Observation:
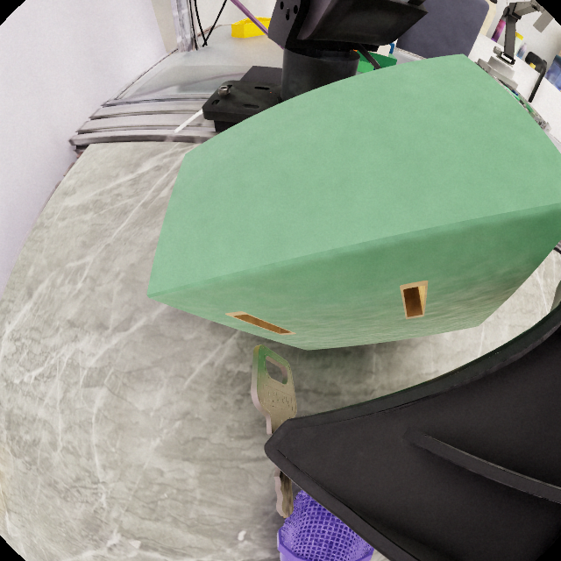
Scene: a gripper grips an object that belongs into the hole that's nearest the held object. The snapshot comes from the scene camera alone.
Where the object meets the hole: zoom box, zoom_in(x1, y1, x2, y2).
zoom_in(130, 261, 430, 561)
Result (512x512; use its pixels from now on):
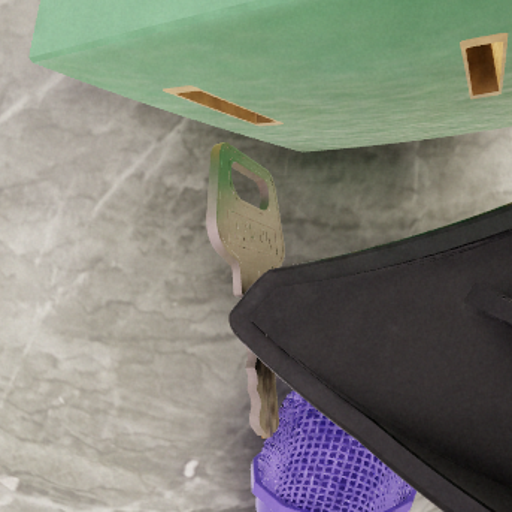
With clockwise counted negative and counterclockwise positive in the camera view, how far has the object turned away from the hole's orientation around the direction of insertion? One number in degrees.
-2.3°
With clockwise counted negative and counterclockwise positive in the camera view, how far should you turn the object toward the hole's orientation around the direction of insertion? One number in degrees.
+2.3°
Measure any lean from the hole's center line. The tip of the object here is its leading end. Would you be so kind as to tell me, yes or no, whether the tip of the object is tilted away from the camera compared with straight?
Yes
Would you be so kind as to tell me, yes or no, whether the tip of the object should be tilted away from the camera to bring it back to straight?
No
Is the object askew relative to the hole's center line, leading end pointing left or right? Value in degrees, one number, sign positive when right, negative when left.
-3.8
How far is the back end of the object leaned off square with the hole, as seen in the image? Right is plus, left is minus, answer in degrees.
3.8°
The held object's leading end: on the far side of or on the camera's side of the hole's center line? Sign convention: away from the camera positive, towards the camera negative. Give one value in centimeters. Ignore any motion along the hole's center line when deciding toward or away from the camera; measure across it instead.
-0.07
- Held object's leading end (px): (245, 158)
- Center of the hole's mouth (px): (231, 109)
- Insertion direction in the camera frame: [0.01, -0.92, 0.39]
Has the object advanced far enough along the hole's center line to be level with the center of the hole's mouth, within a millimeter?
No
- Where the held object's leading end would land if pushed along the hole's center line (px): (245, 109)
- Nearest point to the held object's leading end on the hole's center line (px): (230, 158)
